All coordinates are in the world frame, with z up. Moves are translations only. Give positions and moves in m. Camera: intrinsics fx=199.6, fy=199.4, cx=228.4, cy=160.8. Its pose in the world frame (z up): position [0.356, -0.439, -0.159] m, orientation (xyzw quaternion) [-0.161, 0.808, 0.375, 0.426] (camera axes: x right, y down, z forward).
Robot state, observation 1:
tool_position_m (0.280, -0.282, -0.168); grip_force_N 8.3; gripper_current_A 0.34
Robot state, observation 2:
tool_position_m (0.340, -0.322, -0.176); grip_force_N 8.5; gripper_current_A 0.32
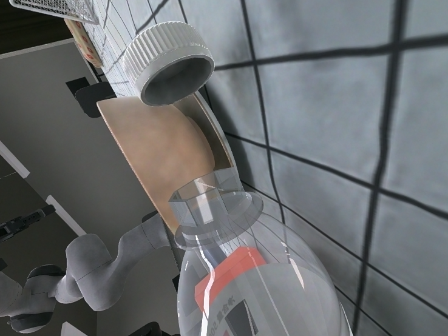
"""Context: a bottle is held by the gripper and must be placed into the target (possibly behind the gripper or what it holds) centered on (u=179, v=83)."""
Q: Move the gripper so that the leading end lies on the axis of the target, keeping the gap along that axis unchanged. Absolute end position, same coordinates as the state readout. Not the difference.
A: (0.341, -0.320, -0.187)
